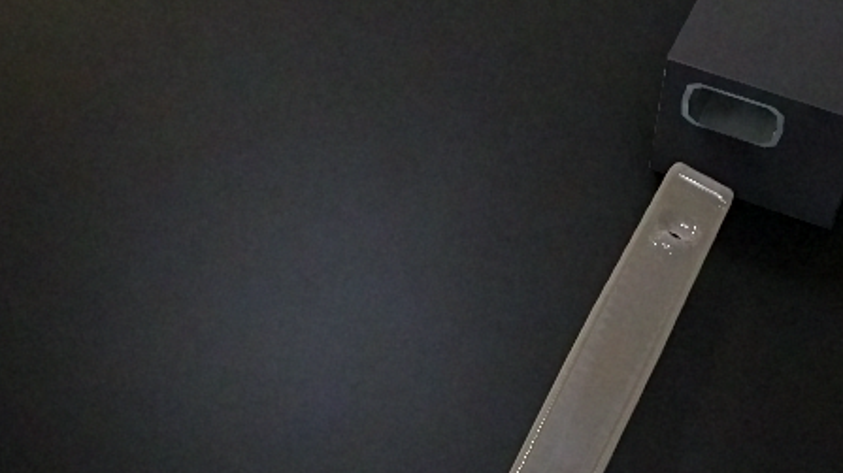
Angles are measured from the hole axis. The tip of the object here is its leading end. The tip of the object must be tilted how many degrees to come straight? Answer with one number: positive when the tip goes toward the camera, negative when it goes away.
+6°
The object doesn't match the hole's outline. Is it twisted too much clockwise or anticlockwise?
clockwise
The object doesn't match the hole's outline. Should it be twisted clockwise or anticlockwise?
anticlockwise
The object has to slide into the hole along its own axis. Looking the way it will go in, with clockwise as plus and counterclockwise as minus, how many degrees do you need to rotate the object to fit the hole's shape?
-12°
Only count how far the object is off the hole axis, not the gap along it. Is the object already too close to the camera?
No
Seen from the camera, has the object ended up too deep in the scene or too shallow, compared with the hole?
Too deep
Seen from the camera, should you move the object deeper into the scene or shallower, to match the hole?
Shallower
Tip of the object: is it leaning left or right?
Right.
